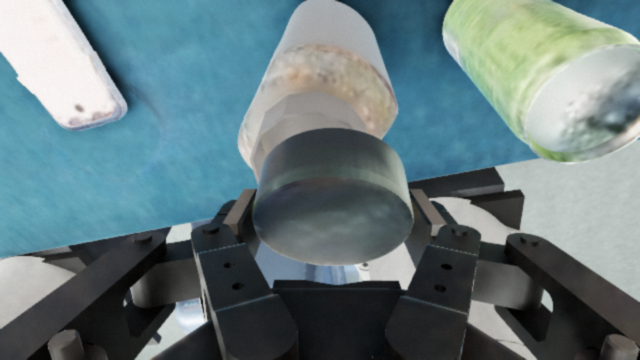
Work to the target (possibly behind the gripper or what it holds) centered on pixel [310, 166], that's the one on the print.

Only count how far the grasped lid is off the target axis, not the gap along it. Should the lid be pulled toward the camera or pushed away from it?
pushed

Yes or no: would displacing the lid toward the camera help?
No

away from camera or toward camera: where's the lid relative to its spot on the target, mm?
toward camera, 1 mm

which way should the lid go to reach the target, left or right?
left

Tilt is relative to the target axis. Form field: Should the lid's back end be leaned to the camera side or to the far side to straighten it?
The back end should be leaned 12° to the camera side.

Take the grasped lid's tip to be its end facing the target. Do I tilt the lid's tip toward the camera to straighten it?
No.
